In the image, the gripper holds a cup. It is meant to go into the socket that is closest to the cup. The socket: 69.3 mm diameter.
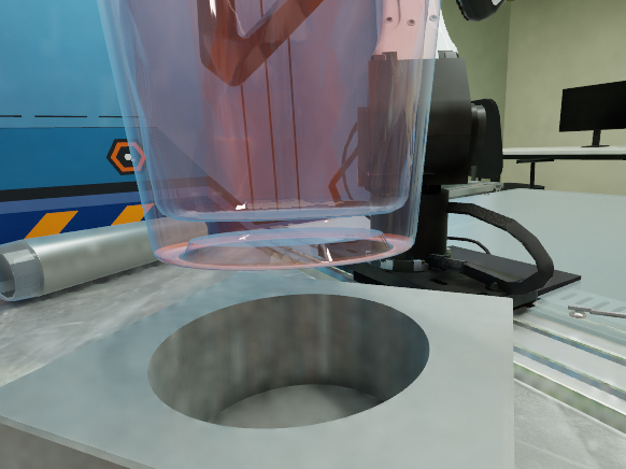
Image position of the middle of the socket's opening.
(293, 340)

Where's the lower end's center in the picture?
(289, 249)

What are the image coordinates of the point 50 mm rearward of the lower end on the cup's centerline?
(278, 32)

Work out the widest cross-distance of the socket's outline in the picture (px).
283 px

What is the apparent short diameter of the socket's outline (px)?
132 px

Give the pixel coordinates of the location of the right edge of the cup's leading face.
(408, 243)

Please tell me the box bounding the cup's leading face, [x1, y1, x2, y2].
[154, 236, 414, 272]

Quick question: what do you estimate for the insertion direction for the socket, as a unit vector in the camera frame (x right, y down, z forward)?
[0.03, 0.96, 0.26]

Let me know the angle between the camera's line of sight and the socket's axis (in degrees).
64 deg

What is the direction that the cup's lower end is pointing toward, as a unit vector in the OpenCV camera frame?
[0.03, 0.99, 0.15]

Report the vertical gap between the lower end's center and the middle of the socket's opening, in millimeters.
24.1 mm

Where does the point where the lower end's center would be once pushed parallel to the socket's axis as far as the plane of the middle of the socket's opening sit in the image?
(295, 338)

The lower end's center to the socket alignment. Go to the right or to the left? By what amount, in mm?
left, 0.6 mm

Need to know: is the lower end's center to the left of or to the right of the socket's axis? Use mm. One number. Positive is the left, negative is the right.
-0.6

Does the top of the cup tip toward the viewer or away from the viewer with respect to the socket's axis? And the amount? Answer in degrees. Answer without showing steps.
away, 6 deg

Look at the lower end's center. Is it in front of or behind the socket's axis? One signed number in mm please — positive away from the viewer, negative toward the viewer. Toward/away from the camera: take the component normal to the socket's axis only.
0.9
